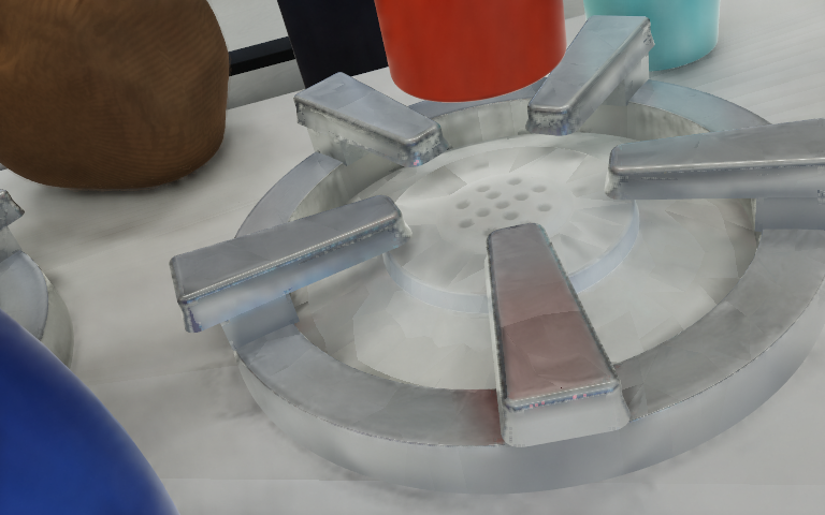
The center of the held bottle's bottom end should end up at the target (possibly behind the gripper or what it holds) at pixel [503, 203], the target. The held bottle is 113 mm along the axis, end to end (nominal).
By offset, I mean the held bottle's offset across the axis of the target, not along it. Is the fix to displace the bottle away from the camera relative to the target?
No
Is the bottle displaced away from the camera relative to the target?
Yes
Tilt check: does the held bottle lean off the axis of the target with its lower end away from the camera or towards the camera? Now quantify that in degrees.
away, 2 degrees
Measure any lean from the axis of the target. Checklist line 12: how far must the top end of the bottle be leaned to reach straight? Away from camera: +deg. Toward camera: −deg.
2°
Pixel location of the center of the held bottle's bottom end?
x=477, y=61
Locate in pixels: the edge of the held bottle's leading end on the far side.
x=472, y=26
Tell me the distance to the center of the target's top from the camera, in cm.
17.8 cm
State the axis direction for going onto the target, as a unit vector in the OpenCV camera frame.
[0.21, 0.79, 0.58]
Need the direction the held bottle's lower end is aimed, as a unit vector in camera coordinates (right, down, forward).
[0.19, 0.77, 0.61]
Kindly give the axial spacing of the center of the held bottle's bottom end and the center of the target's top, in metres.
0.0314 m
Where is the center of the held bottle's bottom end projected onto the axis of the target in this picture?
x=480, y=71
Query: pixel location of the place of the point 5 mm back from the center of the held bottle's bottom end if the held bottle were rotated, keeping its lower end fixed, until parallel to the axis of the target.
x=474, y=38
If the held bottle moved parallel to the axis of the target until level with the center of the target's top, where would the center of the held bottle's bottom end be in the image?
x=500, y=191
